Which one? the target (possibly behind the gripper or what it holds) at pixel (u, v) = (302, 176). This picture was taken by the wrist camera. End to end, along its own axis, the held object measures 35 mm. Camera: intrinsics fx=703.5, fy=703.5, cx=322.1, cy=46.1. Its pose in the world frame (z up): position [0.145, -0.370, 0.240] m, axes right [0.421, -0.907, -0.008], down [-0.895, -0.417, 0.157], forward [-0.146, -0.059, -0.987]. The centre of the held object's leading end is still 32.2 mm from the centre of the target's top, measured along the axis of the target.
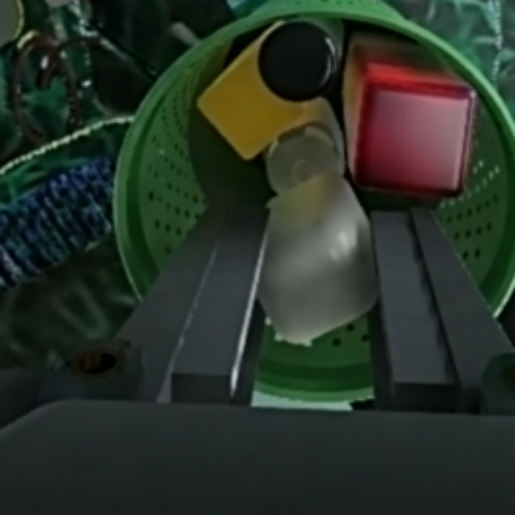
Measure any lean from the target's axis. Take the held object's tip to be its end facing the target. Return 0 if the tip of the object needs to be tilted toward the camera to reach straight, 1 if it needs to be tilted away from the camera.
0
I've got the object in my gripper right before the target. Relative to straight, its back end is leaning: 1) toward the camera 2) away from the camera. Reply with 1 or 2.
1
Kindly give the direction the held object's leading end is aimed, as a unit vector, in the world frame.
[-0.04, -0.02, -1.00]
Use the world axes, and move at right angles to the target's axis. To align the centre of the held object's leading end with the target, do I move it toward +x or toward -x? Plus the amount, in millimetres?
-x, 2 mm
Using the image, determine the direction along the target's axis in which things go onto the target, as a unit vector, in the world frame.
[0.00, 0.00, -1.00]
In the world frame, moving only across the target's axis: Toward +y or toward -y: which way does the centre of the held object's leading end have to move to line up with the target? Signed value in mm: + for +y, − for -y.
4
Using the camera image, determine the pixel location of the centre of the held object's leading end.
(316, 223)
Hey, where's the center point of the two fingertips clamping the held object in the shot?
(318, 262)
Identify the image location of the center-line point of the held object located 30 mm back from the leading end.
(314, 280)
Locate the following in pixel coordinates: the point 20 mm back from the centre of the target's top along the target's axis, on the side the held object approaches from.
(299, 203)
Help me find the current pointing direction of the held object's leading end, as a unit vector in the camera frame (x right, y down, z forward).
[0.01, -0.11, 0.99]
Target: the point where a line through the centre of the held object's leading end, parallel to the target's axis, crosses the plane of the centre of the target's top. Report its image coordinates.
(318, 175)
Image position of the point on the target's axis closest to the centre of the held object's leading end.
(297, 223)
